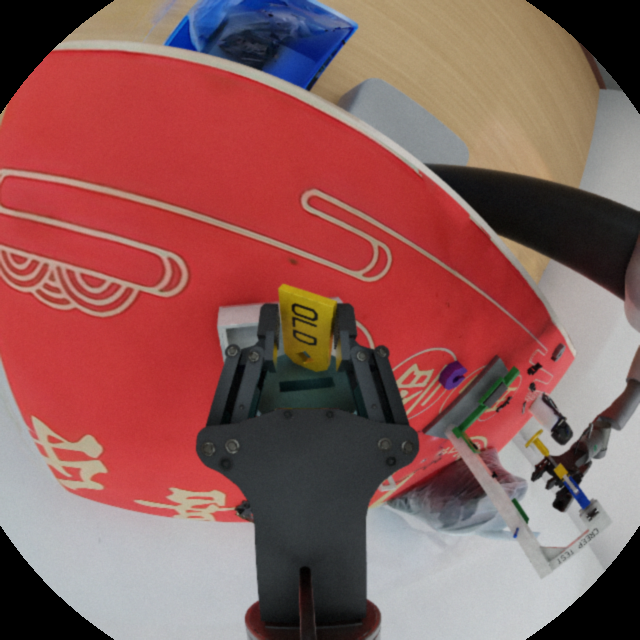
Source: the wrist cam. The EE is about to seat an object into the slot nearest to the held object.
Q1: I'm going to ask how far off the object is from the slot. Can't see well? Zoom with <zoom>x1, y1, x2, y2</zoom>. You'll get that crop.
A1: <zoom>210, 270, 380, 440</zoom>
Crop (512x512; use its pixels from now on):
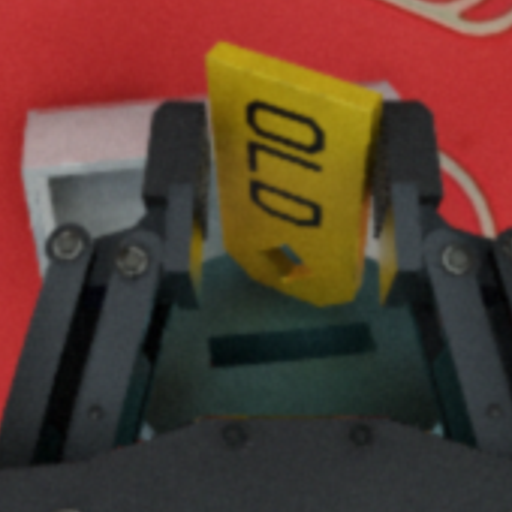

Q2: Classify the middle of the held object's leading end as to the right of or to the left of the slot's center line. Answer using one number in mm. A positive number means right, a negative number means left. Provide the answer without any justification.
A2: 0

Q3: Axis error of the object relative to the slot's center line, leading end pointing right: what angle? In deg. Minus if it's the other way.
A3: 0

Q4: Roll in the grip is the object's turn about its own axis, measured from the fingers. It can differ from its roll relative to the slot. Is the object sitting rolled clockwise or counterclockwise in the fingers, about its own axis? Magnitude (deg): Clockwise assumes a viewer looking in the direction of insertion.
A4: 27 deg clockwise

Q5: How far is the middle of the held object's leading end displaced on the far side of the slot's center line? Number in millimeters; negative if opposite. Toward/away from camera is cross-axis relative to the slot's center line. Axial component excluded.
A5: 14

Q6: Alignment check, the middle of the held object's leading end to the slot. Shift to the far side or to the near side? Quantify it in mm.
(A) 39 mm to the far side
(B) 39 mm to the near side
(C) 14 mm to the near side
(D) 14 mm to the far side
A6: C

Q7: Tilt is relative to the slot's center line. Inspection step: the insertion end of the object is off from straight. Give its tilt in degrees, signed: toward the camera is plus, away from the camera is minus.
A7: -14°

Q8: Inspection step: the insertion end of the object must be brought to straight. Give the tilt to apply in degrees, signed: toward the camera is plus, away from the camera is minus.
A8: 14°

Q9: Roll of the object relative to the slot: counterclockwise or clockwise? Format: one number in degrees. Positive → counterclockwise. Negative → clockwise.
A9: -35
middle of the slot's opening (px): [291, 345]
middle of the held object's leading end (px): [291, 285]
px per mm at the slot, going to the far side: 3.4
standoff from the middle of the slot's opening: 4 mm
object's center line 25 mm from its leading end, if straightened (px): [291, 189]
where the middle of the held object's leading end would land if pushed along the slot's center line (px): [291, 300]
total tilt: 14 deg
